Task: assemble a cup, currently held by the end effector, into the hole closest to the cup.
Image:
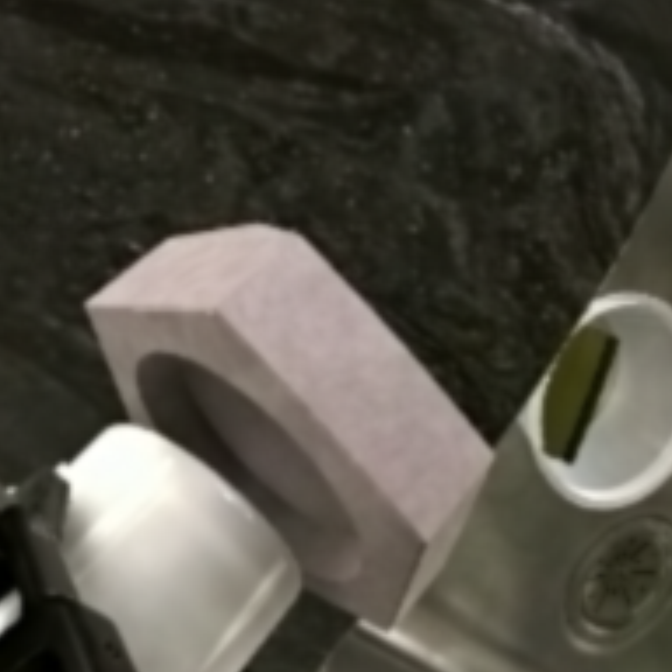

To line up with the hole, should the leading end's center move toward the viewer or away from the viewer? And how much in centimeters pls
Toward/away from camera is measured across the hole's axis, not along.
Hard to tell from this view: probably between 3.1 cm toward and 2.0 cm toward. A closer look or another angle would help.
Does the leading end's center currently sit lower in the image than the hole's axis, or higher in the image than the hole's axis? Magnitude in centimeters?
0.0 cm
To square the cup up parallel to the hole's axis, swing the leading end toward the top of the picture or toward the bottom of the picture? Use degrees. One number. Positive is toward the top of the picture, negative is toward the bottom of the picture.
-5
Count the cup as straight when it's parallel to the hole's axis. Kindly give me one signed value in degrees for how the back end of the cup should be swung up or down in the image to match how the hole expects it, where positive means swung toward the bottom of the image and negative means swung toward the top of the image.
-5°
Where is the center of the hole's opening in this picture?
[241, 473]
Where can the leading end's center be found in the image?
[204, 509]
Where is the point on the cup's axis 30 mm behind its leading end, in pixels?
[129, 595]
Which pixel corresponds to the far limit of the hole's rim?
[213, 501]
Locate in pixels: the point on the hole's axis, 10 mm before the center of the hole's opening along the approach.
[211, 502]
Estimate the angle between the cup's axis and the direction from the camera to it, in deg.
75 deg
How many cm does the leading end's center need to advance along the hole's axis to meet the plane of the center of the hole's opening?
0.6 cm
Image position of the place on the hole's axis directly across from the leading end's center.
[224, 489]
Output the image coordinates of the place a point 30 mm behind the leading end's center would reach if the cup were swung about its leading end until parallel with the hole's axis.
[121, 589]
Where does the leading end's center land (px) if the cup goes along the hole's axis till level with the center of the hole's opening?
[218, 495]
